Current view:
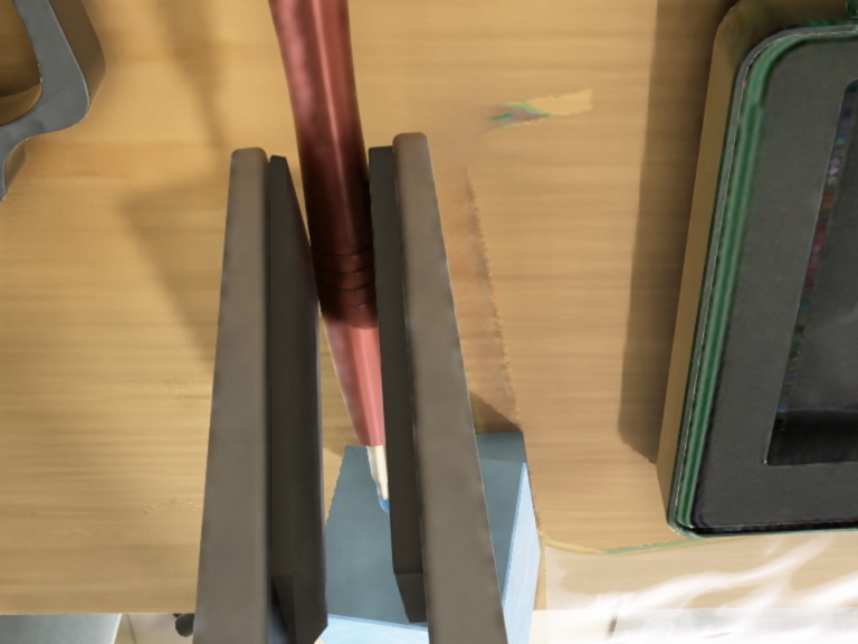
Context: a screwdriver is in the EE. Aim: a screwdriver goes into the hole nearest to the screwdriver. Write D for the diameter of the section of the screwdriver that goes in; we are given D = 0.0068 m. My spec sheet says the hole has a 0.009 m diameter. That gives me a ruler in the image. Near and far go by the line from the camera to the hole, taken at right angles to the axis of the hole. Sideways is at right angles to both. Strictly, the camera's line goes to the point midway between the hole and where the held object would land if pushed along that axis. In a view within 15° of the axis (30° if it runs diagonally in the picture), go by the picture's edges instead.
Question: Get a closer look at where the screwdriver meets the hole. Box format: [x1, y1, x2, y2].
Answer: [250, 360, 490, 600]
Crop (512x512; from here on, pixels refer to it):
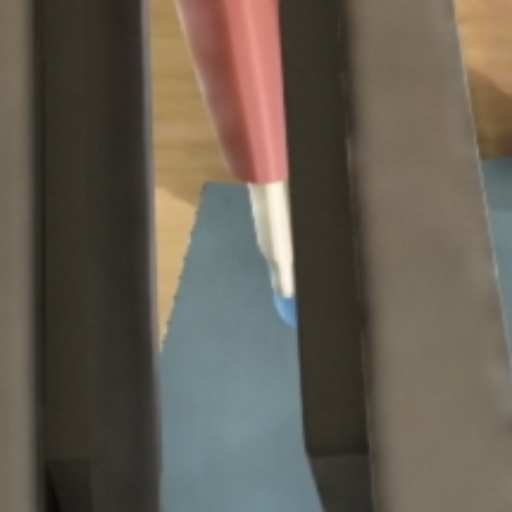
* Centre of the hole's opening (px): [325, 286]
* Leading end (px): [288, 300]
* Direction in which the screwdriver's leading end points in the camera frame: [0.06, 0.71, 0.70]
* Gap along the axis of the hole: 5.2 mm
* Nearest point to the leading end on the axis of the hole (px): [314, 258]
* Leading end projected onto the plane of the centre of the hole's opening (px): [300, 327]
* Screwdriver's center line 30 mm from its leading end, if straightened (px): [209, 119]
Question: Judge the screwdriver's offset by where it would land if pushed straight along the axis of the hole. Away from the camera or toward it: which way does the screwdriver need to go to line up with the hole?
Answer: away
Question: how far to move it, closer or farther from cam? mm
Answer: farther, 2.6 mm
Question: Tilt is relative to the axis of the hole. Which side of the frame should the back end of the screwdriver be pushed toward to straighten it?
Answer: Left
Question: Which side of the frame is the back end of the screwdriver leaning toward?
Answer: Right
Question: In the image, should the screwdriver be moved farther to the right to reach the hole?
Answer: Yes
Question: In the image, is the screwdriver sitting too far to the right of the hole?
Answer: No
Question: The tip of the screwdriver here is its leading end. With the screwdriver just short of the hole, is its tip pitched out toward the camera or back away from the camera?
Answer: Out toward the camera
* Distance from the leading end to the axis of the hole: 4.2 mm
